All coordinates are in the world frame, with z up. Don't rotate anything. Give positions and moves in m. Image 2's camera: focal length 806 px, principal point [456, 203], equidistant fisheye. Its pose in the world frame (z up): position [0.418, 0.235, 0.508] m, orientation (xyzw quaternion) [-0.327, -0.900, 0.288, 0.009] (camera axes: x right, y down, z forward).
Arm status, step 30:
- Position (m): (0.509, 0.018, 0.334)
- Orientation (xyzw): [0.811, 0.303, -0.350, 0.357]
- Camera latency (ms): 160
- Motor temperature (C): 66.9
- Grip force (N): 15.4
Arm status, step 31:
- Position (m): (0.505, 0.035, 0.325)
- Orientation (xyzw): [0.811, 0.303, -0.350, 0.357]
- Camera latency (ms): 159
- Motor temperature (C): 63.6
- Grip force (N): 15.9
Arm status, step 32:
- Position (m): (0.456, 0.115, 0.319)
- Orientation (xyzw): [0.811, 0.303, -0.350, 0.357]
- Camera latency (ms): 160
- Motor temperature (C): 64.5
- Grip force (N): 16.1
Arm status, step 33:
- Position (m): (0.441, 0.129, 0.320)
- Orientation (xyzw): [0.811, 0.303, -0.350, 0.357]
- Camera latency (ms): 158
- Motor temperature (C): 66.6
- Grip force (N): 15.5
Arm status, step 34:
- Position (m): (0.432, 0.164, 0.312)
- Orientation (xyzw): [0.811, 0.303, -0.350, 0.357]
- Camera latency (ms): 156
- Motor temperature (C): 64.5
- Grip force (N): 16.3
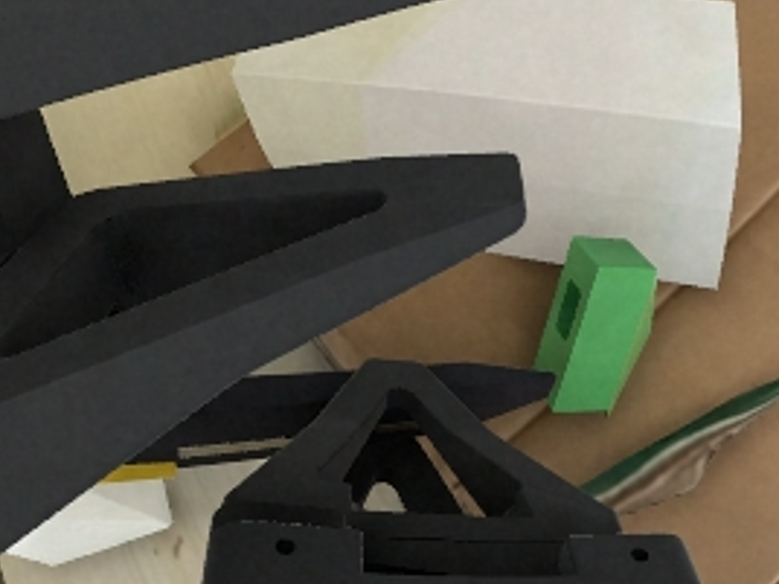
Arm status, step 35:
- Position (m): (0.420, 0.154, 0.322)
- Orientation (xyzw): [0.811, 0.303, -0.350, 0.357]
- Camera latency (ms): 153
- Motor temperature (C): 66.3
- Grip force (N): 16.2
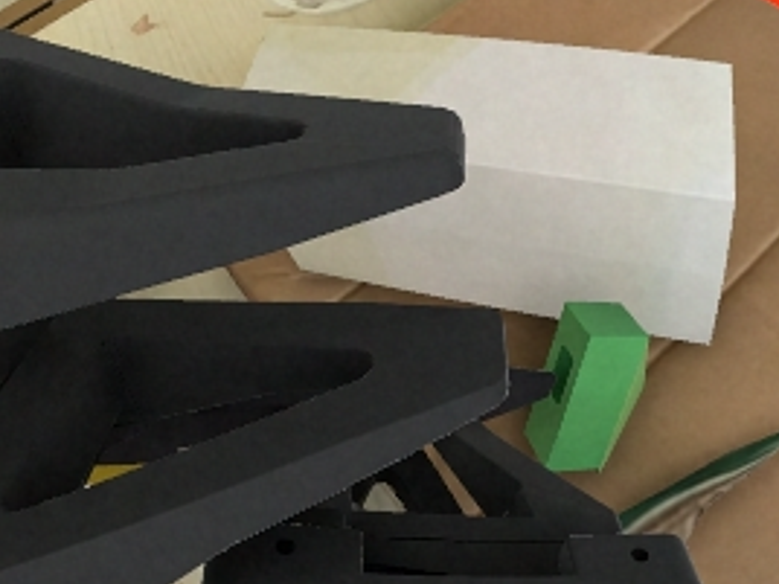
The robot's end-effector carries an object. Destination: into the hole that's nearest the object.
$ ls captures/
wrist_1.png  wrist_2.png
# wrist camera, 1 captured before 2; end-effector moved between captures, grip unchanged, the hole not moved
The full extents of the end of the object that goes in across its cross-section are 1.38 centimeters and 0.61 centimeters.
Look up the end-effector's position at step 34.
(0.432, 0.164, 0.312)

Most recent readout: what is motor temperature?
66.3 C

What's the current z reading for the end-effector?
0.322
